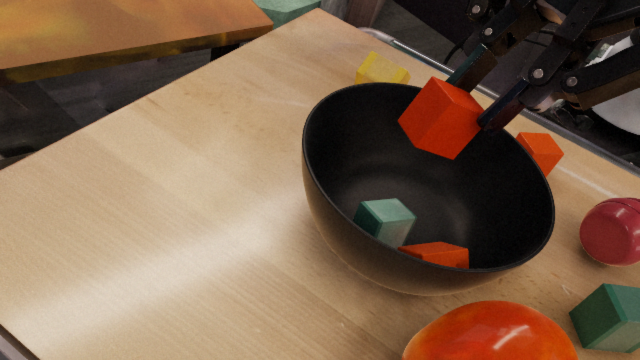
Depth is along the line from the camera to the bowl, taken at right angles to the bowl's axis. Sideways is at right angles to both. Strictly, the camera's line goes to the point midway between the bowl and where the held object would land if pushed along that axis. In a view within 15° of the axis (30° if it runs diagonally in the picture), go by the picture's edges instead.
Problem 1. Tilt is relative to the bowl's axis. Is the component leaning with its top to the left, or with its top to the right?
Top to the right
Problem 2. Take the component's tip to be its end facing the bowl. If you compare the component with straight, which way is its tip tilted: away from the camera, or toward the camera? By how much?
Toward the camera, 16 degrees
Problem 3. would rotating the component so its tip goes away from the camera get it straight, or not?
yes
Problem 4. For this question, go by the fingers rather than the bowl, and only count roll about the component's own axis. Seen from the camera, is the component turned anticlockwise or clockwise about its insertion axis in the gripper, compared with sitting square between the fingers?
Clockwise
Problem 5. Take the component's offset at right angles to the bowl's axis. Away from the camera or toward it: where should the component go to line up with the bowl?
Toward it
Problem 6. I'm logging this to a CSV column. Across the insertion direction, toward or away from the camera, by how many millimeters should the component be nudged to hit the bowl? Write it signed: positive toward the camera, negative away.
4.0
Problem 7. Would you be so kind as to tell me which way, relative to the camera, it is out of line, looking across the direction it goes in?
Away from the camera
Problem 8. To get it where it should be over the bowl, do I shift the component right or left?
right
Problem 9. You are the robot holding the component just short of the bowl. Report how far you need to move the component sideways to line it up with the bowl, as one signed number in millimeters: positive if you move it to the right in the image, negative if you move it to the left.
+9.0 mm
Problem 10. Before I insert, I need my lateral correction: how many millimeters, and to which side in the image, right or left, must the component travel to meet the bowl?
9.0 mm, right
